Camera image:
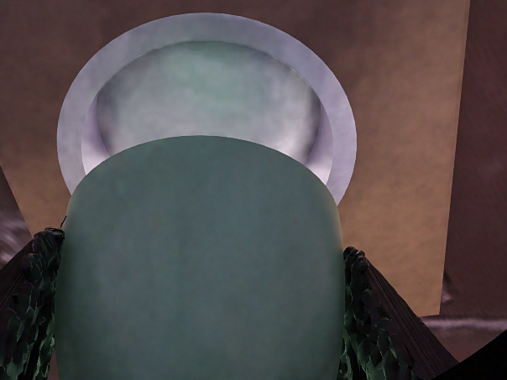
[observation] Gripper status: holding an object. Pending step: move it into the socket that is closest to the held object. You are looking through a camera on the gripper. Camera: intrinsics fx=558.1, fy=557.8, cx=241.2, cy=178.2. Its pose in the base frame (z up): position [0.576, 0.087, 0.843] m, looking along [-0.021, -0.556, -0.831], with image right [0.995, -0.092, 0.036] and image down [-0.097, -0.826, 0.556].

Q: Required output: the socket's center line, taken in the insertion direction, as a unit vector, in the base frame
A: [0.00, 0.00, -1.00]
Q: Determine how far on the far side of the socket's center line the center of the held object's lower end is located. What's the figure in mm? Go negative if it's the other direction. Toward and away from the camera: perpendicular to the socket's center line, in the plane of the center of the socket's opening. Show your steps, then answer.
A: Leading end at (204, 237), socket at (208, 160)
Gap along the axis ≈ 27.1 mm
Pushed straight in, it lands at (206, 171)
Its miss has a component of 11.8 px farther from the camera
Scale that way ≈ 3.2 px/mm
Offset = 11.8 / 3.2 = 3.7 mm
Final answer: 3.7
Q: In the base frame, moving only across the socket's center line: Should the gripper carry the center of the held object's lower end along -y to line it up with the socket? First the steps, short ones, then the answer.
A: Move right ≈ 0.5 mm, along [0.99, -0.15, 0.00]
Move farther from the camera ≈ -3.7 mm, along [-0.15, -0.99, 0.00]
y: 0.5 × -0.15 + -3.7 × -0.99 = 3.6 mm
Final answer: no
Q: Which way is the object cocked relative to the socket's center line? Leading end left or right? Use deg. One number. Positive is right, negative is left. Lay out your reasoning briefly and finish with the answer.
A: Leading end at (204, 237)
30 mm back along its center line: (199, 362)
If it were straight, that would be at (201, 344)
The difference has a component of 1.1 px left
At about 5.45 px/mm, that's 1.1 / 5.45 = 0.2 mm
Its tail end leans asin(0.2 / 30) = 0° that way
Final answer: 0
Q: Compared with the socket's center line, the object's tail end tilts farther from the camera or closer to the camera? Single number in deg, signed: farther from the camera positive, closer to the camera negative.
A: 11
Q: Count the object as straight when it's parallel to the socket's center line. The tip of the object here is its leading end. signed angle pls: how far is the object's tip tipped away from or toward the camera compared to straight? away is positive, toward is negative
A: -11°
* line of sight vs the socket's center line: 32 deg
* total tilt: 11 deg
